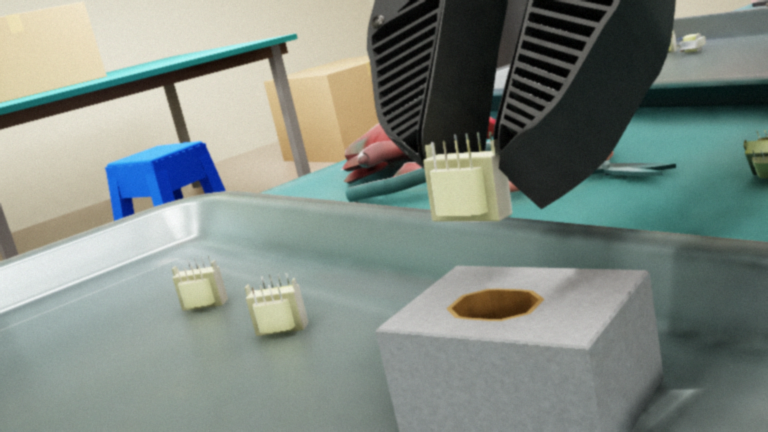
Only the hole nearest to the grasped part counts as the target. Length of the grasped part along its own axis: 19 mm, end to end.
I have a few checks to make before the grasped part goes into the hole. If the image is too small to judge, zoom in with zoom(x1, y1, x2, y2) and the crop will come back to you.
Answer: zoom(310, 110, 610, 410)
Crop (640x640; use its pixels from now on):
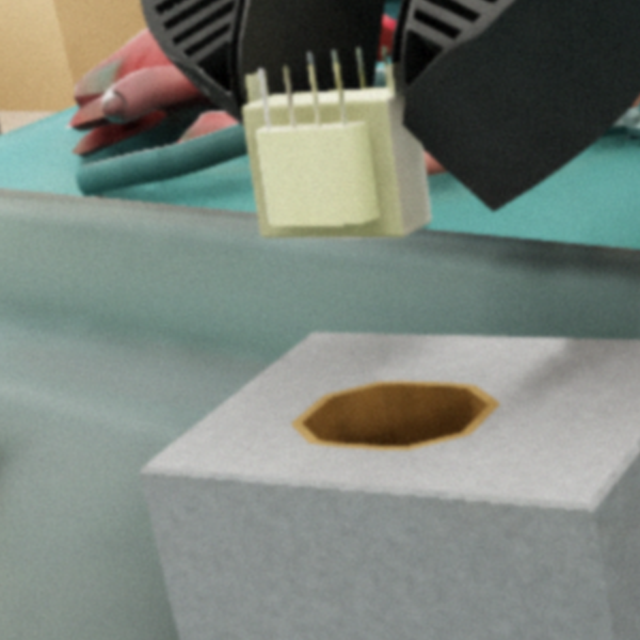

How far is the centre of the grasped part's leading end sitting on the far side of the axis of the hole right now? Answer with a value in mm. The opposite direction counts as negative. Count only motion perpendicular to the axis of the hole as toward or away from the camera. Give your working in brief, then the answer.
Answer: Lower end at (345, 231), hole at (393, 413)
Gap along the axis ≈ 21.8 mm
Pushed straight in, it lands at (382, 419)
Its miss has a component of 3.8 px toward the camera
Scale that way ≈ 3.6 px/mm
Offset = 3.8 / 3.6 = 1.1 mm
So: -1.1

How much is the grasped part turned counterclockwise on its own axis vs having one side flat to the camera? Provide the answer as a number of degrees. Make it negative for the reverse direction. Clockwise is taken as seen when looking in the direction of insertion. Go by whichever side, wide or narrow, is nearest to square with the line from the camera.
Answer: -31

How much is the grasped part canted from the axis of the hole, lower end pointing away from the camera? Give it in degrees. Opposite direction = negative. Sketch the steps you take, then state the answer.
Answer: Lower end at (345, 231)
10 mm back along its center line: (332, 138)
If it were straight, that would be at (327, 141)
The difference has a component of 1.8 px away from the camera
At about 2.27 px/mm, that's 1.8 / 2.27 = 0.8 mm
Its upper end leans asin(0.8 / 10) = 5° that way, so its lower end points toward the camera
So: -5

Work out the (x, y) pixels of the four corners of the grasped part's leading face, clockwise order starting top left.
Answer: (258, 240), (290, 224), (434, 223), (405, 239)

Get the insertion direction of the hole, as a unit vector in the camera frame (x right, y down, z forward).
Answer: [0.21, 0.94, 0.26]

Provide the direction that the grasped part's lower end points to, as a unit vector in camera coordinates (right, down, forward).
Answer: [0.15, 0.97, 0.19]

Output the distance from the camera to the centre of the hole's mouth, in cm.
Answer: 19.3 cm

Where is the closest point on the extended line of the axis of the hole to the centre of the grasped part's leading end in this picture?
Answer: (357, 226)
